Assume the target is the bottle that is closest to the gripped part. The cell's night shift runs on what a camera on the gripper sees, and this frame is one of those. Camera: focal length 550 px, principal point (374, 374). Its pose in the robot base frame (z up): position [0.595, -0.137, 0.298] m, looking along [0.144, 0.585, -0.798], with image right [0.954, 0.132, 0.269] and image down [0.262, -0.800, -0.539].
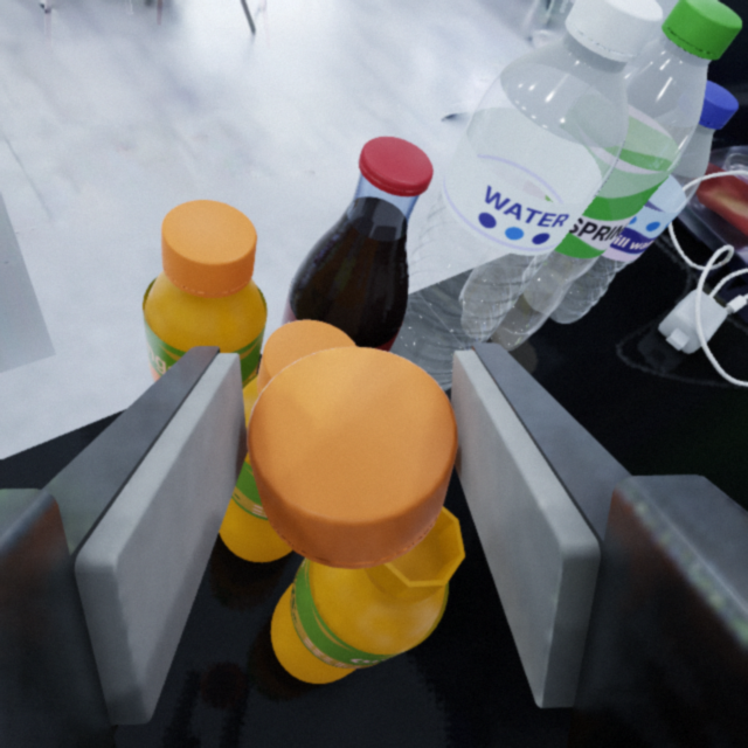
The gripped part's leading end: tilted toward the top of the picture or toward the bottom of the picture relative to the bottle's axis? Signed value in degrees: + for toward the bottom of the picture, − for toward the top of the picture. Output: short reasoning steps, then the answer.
Leading end at (353, 477)
10 mm back along its center line: (353, 448)
If it were straight, that would be at (368, 453)
The difference has a component of 3.4 px toward the top of the picture
At about 5.62 px/mm, that's 3.4 / 5.62 = 0.6 mm
Its rear end leans asin(0.6 / 10) = 3° that way, so its leading end points toward the bottom of the picture
Final answer: 3

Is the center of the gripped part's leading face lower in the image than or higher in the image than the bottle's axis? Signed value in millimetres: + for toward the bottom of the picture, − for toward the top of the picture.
8.1

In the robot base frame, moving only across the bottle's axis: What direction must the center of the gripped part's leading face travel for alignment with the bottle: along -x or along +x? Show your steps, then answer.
Move right ≈ 32.1 mm, along [0.99, 0.14, 0.00]
Move toward the bottom of the picture ≈ -8.1 mm, along [0.14, -0.99, 0.00]
x: 32.1 × 0.99 + -8.1 × 0.14 = 30.6 mm
Final answer: +x

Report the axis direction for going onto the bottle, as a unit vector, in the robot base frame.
[0.00, 0.00, -1.00]

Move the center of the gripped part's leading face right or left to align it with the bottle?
Right

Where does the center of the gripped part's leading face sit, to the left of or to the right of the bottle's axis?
Left

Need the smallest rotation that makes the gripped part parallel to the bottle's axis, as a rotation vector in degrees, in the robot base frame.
[2, 14, 0]

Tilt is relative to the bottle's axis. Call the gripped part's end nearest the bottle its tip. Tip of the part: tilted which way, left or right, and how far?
14° to the right

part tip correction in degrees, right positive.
-14

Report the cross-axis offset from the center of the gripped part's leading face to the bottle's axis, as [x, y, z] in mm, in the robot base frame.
[30.7, 12.4, 0.0]
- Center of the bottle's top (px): (420, 538)
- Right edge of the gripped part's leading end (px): (445, 476)
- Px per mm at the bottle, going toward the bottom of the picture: 3.6
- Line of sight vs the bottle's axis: 27°
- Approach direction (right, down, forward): [-0.27, 0.54, 0.80]
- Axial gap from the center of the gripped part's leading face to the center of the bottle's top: 54.2 mm
